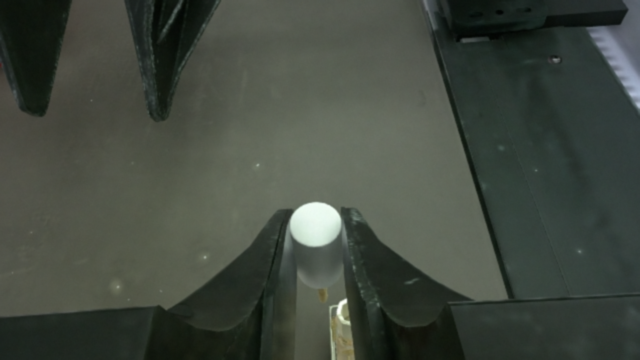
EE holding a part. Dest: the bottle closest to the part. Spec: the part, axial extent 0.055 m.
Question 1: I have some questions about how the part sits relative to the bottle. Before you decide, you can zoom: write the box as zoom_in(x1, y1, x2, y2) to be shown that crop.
zoom_in(260, 240, 380, 360)
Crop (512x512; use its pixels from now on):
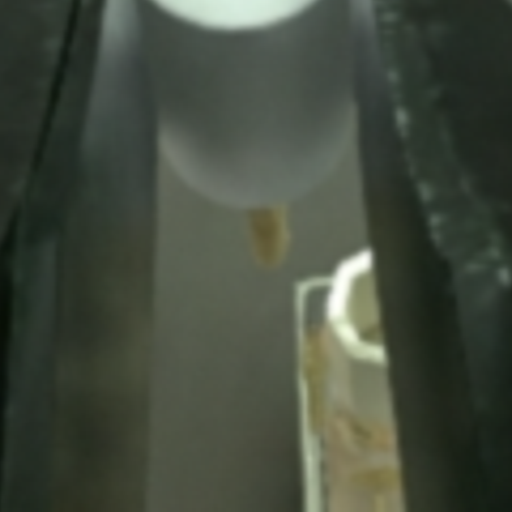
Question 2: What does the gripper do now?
Move the part 10.1 mm to the right and 4.3 mm nearer to the camera. Then push it straight in.
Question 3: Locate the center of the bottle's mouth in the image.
[389, 305]
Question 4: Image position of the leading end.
[270, 255]
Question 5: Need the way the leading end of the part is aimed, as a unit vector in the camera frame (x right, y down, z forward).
[0.05, 0.60, 0.80]
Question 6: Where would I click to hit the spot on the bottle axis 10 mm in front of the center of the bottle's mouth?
[388, 262]
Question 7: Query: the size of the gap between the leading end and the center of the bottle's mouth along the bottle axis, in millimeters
2.8 mm
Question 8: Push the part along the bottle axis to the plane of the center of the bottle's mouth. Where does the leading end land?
[272, 267]
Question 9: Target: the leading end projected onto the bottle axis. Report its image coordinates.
[388, 293]
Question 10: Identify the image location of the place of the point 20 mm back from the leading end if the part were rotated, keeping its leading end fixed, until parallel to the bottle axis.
[257, 160]
